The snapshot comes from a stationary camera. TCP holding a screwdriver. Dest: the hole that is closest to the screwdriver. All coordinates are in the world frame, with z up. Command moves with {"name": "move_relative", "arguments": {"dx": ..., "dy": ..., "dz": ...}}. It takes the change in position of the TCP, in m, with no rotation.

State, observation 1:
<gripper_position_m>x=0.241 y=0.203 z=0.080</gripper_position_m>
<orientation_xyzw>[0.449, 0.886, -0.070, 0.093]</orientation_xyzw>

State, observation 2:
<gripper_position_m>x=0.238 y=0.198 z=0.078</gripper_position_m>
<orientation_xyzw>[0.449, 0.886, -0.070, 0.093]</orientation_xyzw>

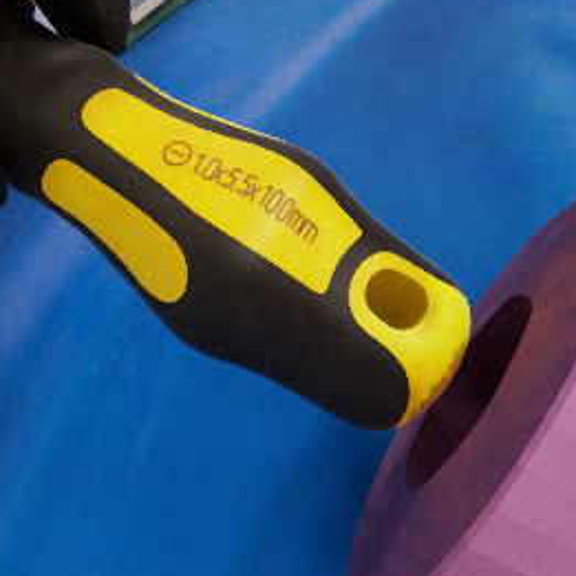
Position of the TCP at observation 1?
x=0.241 y=0.203 z=0.080

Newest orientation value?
[0.449, 0.886, -0.070, 0.093]

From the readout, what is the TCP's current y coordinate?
0.198
